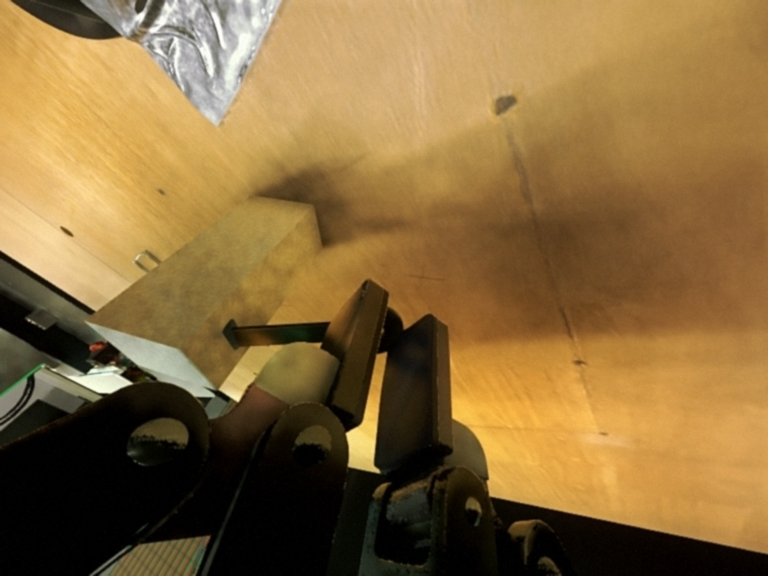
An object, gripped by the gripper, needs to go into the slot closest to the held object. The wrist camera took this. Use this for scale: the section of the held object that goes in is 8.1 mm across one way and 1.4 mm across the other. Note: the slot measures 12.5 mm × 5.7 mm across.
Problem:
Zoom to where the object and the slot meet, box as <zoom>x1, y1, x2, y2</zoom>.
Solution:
<zoom>200, 280, 330, 410</zoom>
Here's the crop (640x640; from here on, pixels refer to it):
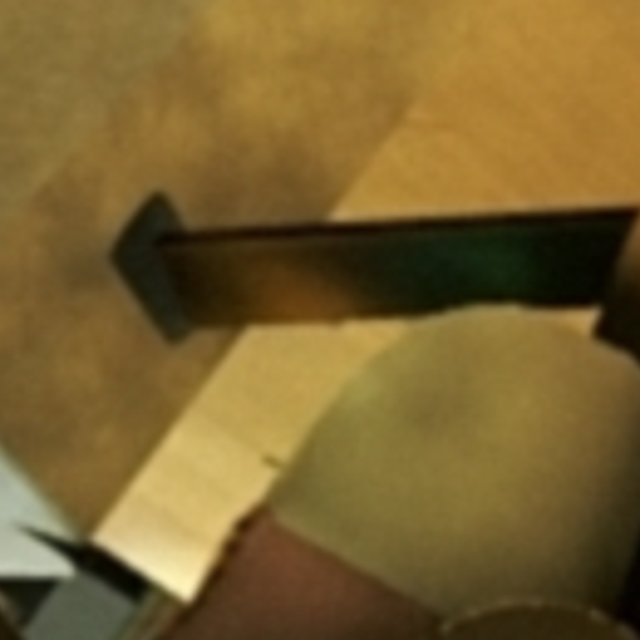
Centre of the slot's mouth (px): (168, 272)
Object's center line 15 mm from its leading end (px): (394, 271)
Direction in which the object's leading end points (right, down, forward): [-1.00, 0.05, 0.02]
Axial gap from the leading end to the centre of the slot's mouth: 2.0 mm
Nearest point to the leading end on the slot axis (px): (194, 279)
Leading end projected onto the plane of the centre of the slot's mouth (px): (142, 276)
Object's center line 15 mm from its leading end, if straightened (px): (368, 338)
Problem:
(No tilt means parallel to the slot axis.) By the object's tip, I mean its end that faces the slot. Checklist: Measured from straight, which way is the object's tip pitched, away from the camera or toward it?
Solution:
The tip is pitched 6° toward the camera.
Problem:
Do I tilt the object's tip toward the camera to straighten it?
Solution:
No.
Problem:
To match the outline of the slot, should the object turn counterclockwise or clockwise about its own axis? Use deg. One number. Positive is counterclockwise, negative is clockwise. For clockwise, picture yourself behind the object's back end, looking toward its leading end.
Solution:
+13
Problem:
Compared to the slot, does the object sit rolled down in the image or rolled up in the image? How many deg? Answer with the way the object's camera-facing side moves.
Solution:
13 degrees up
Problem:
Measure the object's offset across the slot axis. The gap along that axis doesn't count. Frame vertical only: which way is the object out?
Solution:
Toward the bottom
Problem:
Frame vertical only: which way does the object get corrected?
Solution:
Toward the top
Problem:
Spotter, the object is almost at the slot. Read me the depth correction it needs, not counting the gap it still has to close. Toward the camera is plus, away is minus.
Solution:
-2.3 mm
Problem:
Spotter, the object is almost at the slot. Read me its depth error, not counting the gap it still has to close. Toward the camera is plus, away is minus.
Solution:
+2.3 mm
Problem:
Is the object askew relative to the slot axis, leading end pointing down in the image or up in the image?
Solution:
Down
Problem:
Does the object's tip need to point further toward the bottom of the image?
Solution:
No
